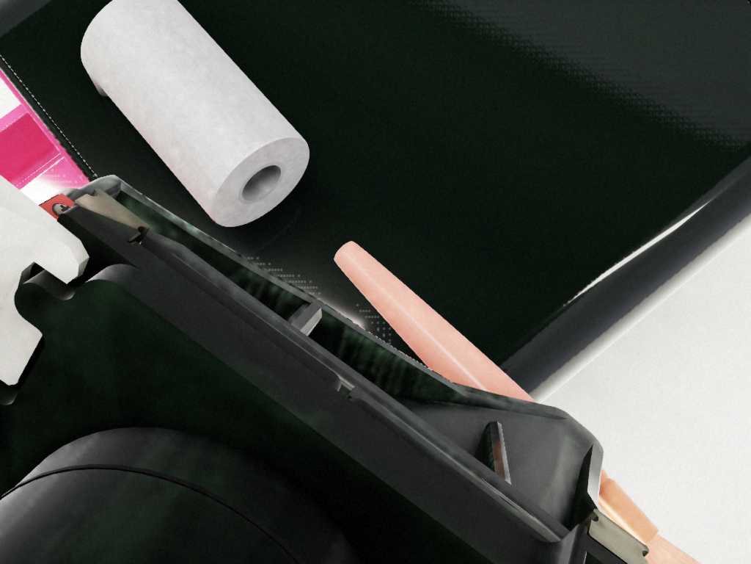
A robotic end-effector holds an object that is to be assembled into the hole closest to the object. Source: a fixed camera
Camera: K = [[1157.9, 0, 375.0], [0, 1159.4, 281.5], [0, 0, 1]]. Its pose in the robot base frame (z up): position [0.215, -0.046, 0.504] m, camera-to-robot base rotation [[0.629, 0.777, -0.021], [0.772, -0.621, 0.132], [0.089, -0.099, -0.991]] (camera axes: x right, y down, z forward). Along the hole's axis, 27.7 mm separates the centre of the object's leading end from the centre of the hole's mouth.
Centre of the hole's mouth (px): (261, 183)
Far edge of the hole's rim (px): (269, 191)
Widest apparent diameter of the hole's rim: 48 px
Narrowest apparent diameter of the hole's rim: 22 px
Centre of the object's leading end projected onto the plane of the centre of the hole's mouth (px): (269, 167)
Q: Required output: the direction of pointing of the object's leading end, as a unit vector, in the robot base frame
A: [-0.96, -0.07, -0.27]
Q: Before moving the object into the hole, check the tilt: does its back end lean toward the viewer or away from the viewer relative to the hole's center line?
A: Away
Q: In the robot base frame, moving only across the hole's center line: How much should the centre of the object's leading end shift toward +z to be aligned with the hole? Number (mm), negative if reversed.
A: -3.8
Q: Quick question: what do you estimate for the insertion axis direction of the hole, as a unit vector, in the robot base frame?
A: [-0.94, 0.00, -0.33]
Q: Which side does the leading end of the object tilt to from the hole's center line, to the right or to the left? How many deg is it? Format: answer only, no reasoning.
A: Left, 3°
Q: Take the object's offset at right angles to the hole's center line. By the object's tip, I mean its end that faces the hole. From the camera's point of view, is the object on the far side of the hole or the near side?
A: The near side
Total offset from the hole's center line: 5.2 mm
